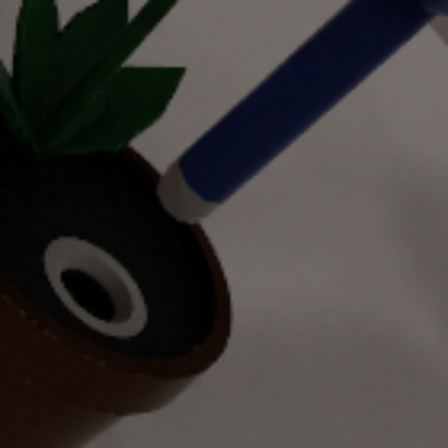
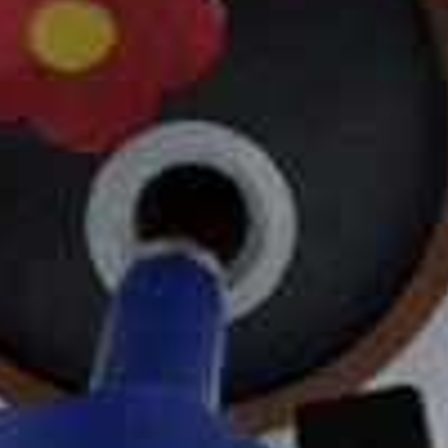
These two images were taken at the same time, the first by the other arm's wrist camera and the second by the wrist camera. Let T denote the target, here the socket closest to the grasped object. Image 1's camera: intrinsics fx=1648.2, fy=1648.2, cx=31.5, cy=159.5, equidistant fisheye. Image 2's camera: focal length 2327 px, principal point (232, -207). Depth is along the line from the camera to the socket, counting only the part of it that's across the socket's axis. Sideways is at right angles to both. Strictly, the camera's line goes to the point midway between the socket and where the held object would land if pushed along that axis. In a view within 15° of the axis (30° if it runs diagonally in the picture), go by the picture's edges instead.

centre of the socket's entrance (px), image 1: (96, 286)
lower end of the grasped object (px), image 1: (176, 201)
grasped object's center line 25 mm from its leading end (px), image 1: (275, 113)
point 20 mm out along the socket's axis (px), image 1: (165, 214)
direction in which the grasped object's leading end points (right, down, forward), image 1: [-0.59, 0.58, 0.56]
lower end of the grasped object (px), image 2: (173, 280)
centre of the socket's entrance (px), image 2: (190, 225)
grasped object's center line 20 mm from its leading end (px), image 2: (159, 359)
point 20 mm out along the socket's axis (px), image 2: (177, 272)
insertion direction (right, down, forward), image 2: [0.04, -0.05, 1.00]
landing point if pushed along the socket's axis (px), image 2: (188, 224)
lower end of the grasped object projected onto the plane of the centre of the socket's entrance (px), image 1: (95, 286)
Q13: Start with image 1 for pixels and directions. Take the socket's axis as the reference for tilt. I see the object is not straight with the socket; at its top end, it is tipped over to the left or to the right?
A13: It is tipped to the right.
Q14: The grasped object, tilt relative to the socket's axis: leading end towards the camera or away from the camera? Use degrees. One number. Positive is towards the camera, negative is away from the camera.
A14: -4
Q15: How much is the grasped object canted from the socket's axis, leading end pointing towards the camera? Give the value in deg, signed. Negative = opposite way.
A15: -4
